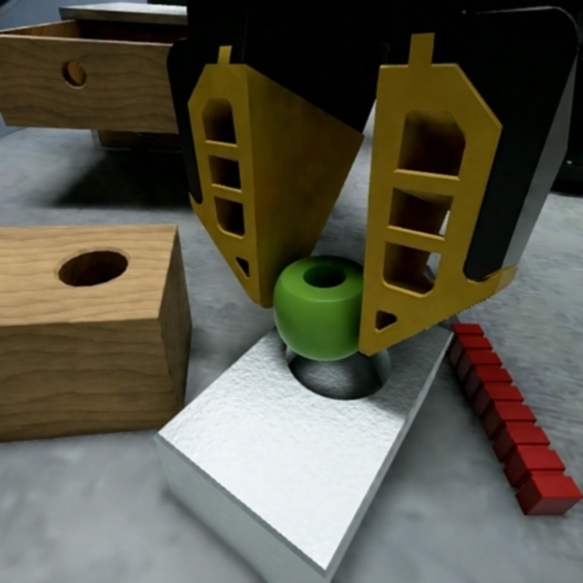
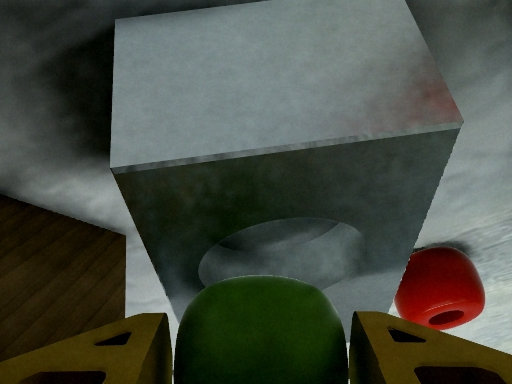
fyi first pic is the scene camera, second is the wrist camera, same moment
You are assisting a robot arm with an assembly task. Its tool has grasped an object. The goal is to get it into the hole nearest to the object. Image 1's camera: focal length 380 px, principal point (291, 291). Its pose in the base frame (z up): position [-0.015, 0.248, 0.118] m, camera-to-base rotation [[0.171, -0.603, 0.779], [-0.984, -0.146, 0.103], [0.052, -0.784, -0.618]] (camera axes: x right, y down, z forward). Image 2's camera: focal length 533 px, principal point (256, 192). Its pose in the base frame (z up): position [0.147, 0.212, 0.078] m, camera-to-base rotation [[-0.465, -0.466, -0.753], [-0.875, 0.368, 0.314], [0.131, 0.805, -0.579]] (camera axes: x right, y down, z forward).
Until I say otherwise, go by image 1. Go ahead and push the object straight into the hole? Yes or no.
No. Swing the object's tail end 7° right and 3° closer to the camera, pivoting on its leading end. Shift the object 5.0 mm right and 1.7 mm closer to the camera. Then slide it straight in.
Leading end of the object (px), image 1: (325, 332)
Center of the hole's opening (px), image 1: (338, 356)
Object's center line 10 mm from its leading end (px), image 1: (324, 305)
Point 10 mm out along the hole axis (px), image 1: (342, 332)
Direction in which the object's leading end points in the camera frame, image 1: [0.06, 0.83, 0.56]
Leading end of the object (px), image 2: (260, 304)
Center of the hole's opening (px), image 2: (283, 264)
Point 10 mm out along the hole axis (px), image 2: (292, 315)
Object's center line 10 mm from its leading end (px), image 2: (260, 360)
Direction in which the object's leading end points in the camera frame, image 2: [0.00, -0.81, 0.58]
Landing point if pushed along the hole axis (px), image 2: (255, 269)
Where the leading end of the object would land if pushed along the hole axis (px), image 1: (322, 349)
